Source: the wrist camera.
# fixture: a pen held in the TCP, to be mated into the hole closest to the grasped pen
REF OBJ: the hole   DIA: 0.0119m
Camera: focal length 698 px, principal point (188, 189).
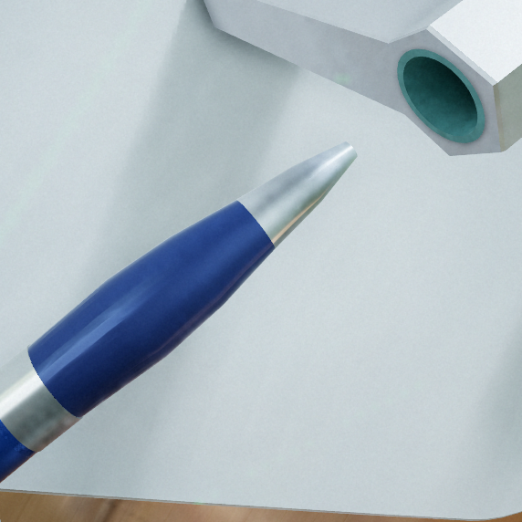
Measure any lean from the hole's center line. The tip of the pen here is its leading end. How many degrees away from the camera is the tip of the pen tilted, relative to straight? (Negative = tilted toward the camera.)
-8°
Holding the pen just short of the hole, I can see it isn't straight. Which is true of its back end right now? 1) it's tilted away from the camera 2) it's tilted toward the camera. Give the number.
1
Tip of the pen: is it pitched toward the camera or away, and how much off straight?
Toward, 8°
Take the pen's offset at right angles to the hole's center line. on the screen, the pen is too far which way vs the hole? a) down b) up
b
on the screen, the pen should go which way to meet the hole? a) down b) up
a
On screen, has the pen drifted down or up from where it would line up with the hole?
Up
